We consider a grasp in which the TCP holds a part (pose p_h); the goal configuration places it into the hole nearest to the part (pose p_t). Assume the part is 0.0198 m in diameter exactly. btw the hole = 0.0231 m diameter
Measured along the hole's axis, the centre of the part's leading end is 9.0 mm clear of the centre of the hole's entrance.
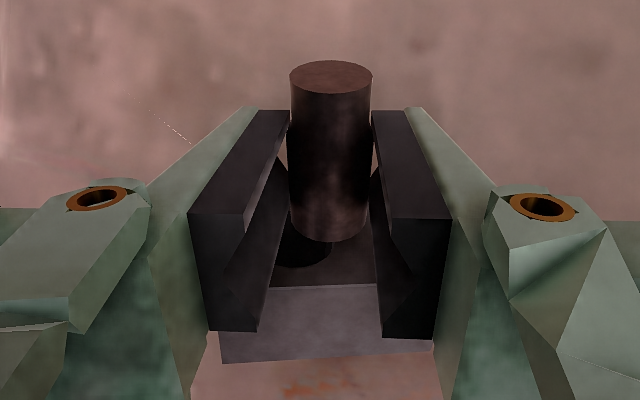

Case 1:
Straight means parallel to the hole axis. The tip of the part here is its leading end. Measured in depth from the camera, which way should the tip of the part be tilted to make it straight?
Toward the camera

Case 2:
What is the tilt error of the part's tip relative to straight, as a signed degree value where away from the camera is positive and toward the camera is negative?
+3°

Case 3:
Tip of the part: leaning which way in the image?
Right
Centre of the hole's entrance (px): (293, 237)
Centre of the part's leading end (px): (328, 215)
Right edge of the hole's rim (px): (335, 240)
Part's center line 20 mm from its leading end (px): (329, 150)
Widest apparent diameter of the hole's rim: 84 px
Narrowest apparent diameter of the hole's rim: 57 px
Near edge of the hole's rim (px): (289, 267)
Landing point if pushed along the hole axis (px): (325, 240)
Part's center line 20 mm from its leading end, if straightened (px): (335, 148)
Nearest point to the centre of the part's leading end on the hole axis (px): (294, 211)
